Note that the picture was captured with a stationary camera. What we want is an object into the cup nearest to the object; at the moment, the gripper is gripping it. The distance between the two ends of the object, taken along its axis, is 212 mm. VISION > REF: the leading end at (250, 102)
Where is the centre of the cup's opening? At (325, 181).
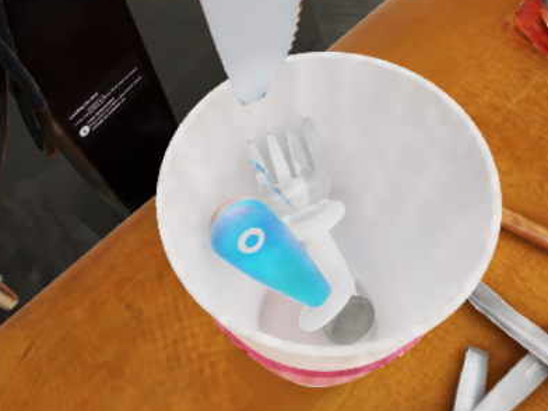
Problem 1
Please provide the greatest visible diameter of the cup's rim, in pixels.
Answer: 328 px
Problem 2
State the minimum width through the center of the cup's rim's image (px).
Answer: 287 px
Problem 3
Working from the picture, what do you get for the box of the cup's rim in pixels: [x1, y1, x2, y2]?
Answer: [165, 58, 493, 346]
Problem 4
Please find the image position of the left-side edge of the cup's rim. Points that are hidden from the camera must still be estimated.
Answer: (165, 194)
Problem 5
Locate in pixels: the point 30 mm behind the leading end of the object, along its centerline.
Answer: (237, 23)
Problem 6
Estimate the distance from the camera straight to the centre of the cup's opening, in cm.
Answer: 13.0 cm
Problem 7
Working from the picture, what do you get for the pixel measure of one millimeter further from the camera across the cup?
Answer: 3.4
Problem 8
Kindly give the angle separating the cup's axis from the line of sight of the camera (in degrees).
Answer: 29°
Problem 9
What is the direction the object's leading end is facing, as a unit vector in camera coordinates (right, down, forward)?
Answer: [0.01, 0.17, 0.99]
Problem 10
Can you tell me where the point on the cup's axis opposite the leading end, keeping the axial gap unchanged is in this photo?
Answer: (327, 96)
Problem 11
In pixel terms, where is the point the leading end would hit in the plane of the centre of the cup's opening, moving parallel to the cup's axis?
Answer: (266, 185)
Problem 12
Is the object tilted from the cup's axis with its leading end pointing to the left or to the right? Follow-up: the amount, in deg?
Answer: Left, 2°
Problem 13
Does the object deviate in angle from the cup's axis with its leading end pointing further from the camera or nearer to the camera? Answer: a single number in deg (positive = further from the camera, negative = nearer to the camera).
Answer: 17
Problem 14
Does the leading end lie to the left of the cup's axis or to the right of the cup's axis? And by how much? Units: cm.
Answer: Left, 1.54 cm
